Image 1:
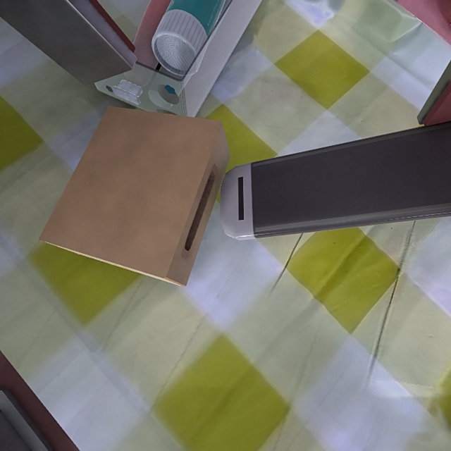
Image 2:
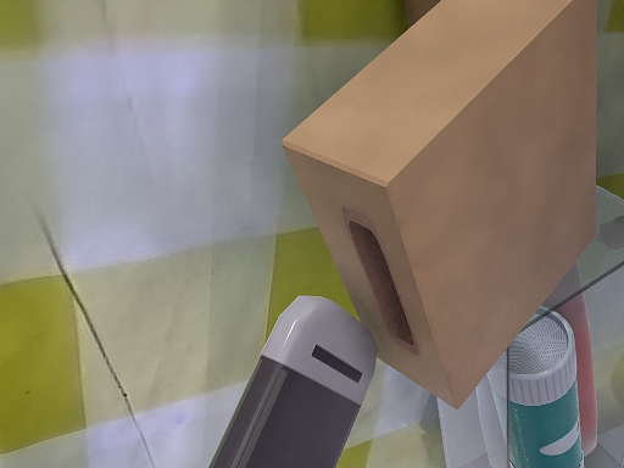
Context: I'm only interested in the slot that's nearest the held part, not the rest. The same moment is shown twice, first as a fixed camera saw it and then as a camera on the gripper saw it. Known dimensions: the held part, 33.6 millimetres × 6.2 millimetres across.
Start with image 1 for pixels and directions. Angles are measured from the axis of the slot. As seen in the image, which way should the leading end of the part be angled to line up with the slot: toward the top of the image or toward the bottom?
top
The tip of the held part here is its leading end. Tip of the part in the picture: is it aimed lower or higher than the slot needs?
lower
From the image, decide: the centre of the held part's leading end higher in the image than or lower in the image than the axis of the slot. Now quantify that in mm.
Higher, 4.2 mm
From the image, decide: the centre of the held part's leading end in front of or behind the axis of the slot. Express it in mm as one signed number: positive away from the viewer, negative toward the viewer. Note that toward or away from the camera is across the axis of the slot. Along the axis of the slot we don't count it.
9.6
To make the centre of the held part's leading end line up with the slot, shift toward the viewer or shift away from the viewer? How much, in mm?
Toward, 9.6 mm
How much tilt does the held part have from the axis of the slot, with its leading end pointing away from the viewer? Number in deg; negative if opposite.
5
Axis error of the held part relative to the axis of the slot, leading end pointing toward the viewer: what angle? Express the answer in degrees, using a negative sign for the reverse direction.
-5
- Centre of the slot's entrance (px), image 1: [200, 209]
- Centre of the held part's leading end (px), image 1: [221, 204]
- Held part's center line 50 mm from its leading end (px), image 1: [347, 183]
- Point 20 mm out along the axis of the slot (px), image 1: [248, 220]
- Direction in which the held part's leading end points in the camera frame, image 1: [-0.93, 0.13, 0.34]
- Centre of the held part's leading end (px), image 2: [345, 314]
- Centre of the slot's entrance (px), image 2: [384, 288]
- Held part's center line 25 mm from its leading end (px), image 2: [292, 437]
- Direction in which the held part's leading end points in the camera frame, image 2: [0.41, -0.88, 0.24]
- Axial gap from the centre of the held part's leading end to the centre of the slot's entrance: 5.4 mm
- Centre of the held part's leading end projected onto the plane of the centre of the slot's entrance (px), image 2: [363, 295]
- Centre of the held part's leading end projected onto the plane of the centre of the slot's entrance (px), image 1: [210, 201]
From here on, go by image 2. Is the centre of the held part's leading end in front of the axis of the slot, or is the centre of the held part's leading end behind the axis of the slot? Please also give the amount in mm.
Behind, 10.3 mm
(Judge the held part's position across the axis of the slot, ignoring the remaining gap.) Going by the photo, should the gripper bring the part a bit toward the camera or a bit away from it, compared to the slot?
A bit toward the camera, 10.3 mm.
